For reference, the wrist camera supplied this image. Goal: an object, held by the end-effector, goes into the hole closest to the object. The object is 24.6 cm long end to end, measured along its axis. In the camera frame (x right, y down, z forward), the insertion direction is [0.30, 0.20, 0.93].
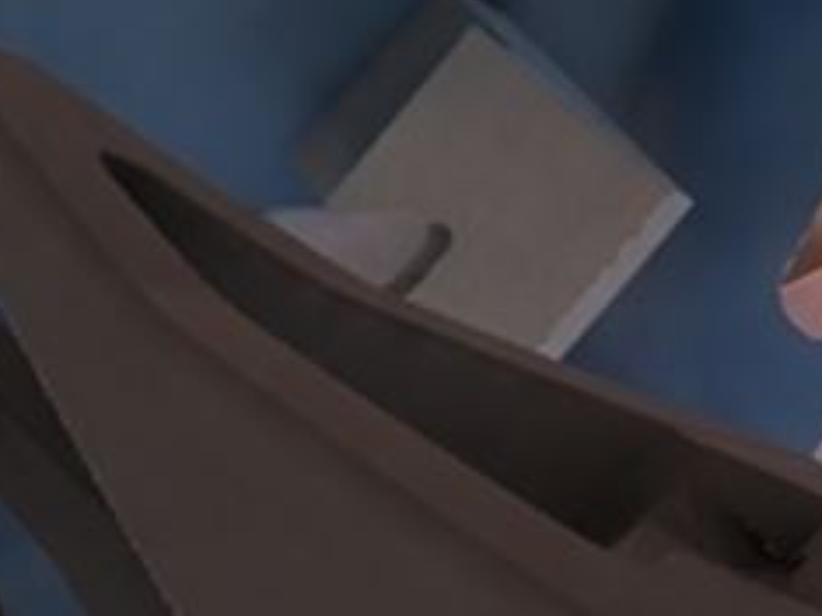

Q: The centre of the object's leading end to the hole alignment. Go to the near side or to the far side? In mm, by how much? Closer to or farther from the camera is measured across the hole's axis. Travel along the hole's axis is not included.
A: far side, 8.2 mm
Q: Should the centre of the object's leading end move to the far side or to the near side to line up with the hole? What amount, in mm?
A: far side, 8.2 mm
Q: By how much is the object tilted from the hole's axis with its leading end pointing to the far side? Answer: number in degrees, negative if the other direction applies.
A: -1
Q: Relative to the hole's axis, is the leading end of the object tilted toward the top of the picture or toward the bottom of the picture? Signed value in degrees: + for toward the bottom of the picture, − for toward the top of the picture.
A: -1
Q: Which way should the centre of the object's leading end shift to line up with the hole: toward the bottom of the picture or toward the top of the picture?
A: down
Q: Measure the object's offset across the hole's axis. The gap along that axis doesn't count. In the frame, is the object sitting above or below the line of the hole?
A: Above
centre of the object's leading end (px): x=404, y=252
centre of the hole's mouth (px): x=416, y=260
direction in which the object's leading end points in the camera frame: [0.32, 0.19, 0.93]
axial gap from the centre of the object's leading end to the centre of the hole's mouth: 33.9 mm
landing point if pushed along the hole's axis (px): x=461, y=255
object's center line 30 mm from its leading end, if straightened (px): x=336, y=248
